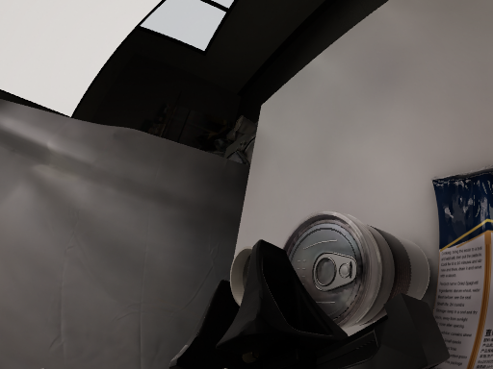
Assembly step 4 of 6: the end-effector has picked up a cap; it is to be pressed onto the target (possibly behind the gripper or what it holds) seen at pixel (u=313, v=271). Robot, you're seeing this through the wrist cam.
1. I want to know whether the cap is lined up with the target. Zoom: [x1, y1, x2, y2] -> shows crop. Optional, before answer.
[160, 99, 430, 369]
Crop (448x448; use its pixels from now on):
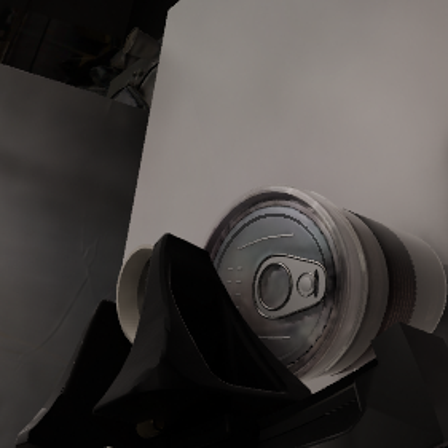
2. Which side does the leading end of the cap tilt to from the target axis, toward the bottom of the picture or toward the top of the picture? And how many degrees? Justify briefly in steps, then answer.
Leading end at (167, 296)
10 mm back along its center line: (146, 296)
If it were straight, that would be at (144, 293)
The difference has a component of 2.5 px toward the bottom of the picture
At about 2.61 px/mm, that's 2.5 / 2.61 = 1.0 mm
Its tail end leans asin(1.0 / 10) = 6° that way, so its leading end points toward the top of the picture
So: Up, 6 degrees
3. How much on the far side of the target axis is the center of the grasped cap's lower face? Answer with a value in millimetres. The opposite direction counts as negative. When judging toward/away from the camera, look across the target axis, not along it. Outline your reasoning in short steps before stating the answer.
Leading end at (167, 296), target at (254, 286)
Gap along the axis ≈ 14.0 mm
Pushed straight on, it lands at (195, 300)
Its miss has a component of 56.5 px further from the camera
Scale that way ≈ 1.77 px/mm
Offset = 56.5 / 1.77 = 31.9 mm
So: 31.9
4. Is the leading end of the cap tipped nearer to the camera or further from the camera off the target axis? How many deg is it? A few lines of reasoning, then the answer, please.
If it were straight, the cap would be seen about 57° from end-on
It's seen about 51° from end-on
Its tail end leans 57 - 51 = 6° nearer to the camera, so its leading end points further from the camera
So: Further, 6 degrees
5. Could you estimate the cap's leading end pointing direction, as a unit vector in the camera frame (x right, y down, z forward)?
[0.81, 0.25, 0.53]
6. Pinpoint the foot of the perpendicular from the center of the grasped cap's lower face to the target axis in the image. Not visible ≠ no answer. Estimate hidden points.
(224, 283)
